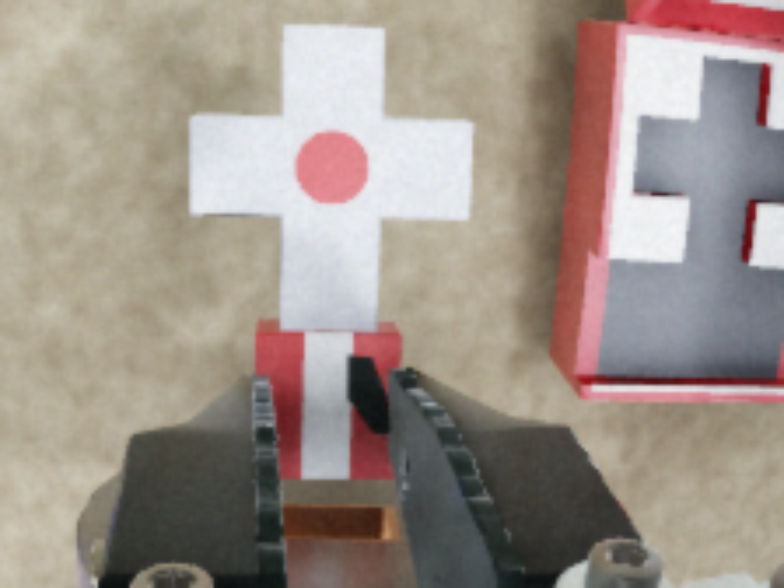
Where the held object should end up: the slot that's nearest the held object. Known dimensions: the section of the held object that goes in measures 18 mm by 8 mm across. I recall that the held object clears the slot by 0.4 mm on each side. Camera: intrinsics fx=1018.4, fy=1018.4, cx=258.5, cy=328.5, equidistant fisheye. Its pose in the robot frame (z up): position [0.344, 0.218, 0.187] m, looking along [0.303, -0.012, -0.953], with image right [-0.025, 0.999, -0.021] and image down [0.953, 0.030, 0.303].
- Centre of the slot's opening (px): (318, 521)
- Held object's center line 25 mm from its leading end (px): (328, 279)
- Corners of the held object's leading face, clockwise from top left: (255, 456), (389, 457), (395, 480), (253, 478)
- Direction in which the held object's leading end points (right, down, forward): [-0.01, 0.97, 0.24]
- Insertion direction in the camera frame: [-0.03, 0.95, 0.30]
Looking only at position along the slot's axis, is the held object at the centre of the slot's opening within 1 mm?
No
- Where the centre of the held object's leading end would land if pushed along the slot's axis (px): (320, 522)
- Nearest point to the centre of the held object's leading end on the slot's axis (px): (321, 466)
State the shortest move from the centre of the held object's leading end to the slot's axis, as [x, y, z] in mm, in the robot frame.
[0.0, -0.3, -0.4]
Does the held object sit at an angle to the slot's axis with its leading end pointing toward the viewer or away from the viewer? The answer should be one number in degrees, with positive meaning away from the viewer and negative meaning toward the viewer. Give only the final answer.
-4
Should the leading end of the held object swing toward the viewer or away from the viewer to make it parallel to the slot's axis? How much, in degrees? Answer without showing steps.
4 degrees away
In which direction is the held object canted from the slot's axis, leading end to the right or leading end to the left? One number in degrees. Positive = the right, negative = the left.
+1
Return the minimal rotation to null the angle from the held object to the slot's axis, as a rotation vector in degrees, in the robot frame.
[0, 4, -1]
